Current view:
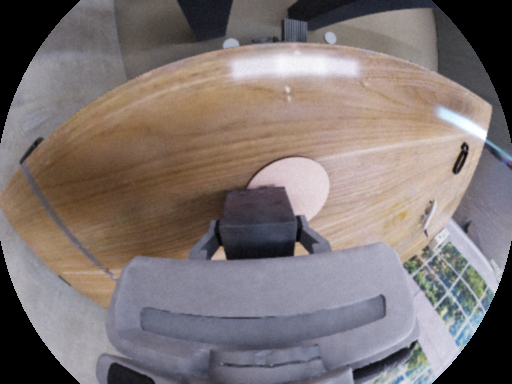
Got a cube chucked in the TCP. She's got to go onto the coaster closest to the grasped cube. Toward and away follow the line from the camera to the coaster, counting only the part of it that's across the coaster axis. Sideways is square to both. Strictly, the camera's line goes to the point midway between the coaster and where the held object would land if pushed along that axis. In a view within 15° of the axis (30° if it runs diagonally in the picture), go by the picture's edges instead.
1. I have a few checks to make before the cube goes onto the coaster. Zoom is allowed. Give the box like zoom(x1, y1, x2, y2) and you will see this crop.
zoom(130, 80, 370, 320)
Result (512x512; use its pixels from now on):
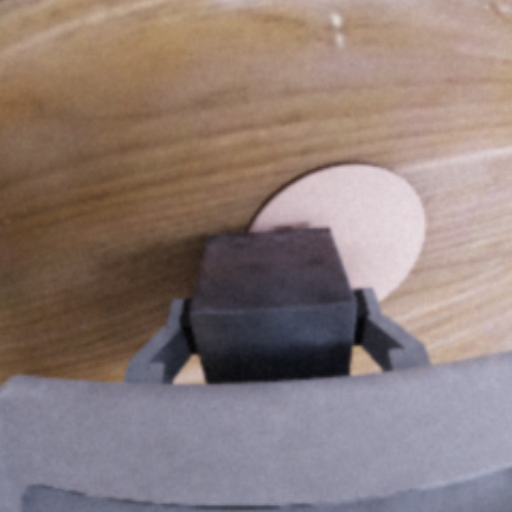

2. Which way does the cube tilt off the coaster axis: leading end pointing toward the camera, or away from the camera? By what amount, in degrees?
Away, 11 deg

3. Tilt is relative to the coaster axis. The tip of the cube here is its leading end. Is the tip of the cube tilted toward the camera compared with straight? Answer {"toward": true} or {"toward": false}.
{"toward": false}

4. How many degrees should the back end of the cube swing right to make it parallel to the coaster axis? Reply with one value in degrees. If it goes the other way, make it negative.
7

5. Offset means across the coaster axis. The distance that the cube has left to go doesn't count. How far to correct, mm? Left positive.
-34 mm

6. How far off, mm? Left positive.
34 mm

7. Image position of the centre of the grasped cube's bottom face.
(272, 283)

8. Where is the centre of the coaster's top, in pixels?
(339, 256)

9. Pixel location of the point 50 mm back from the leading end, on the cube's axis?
(276, 362)

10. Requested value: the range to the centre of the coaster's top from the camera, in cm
18.9 cm

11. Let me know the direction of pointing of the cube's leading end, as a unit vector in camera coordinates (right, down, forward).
[-0.02, -0.47, 0.88]

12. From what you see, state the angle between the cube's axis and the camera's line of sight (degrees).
35 deg

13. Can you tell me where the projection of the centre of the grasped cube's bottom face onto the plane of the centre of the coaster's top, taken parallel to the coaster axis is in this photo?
(268, 271)
